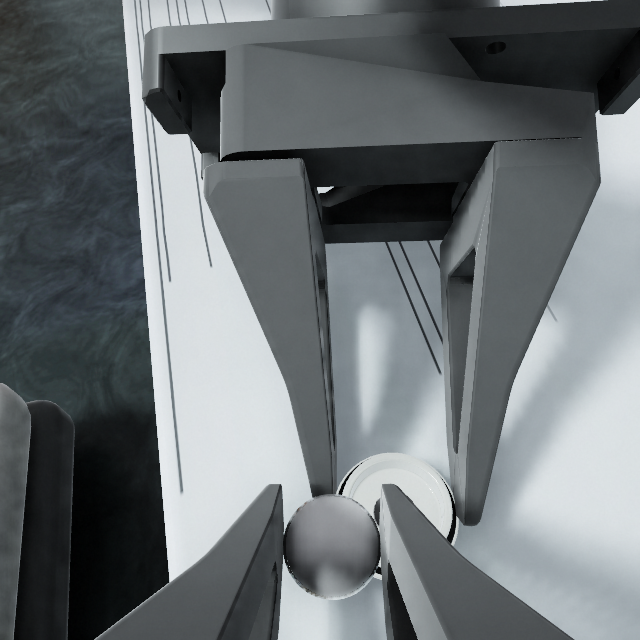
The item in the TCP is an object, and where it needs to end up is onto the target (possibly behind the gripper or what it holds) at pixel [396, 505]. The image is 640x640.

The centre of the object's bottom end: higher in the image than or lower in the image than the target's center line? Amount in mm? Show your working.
Bottom at [331, 545], target at [396, 505]
Gap along the axis ≈ 7.5 mm
Pushed straight on, it lands at [333, 552]
Its miss has a component of 45.9 px toward the bottom of the picture
Scale that way ≈ 4.7 px/mm
Offset = 45.9 / 4.7 = 9.8 mm
Final answer: 9.8 mm lower
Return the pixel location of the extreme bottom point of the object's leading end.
[332, 600]
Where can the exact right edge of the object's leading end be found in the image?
[380, 545]
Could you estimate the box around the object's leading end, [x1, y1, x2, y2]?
[283, 496, 379, 599]
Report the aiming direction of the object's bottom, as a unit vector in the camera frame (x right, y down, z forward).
[0.02, 0.46, 0.89]
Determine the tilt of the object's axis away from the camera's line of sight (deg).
5
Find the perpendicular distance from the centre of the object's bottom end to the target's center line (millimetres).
17.4
